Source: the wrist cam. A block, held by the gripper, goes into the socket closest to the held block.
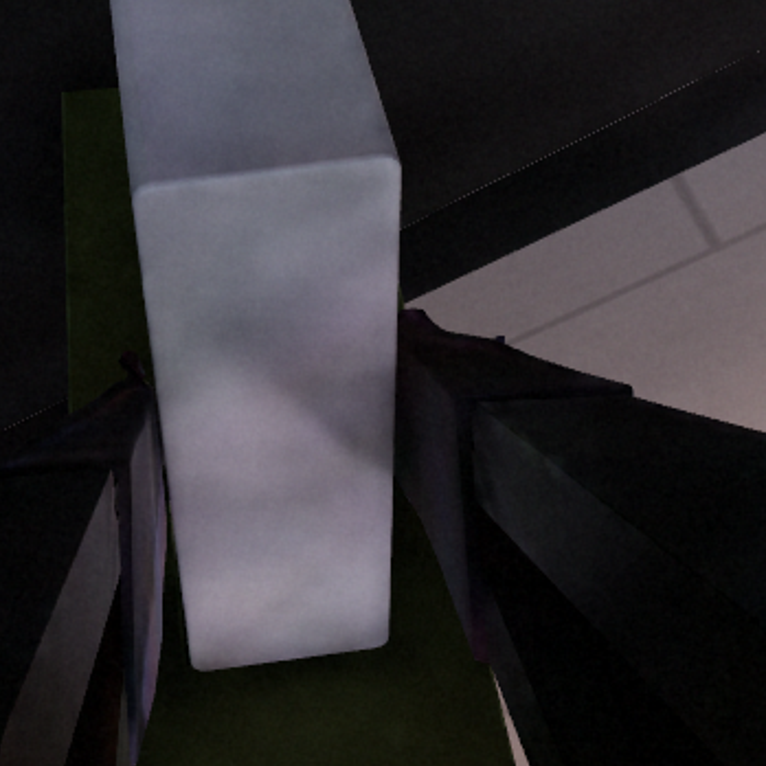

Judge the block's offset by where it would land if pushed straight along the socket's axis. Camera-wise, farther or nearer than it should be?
Nearer

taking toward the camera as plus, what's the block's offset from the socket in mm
+2 mm

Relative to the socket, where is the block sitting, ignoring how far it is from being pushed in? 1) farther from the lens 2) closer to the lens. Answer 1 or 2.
2

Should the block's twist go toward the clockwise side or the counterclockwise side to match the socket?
clockwise

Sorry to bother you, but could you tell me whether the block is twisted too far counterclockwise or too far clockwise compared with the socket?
Counterclockwise

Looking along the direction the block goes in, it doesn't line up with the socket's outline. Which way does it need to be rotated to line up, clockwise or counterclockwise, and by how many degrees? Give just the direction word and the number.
clockwise 2

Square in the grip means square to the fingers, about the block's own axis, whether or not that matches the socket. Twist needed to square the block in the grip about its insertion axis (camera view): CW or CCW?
CW
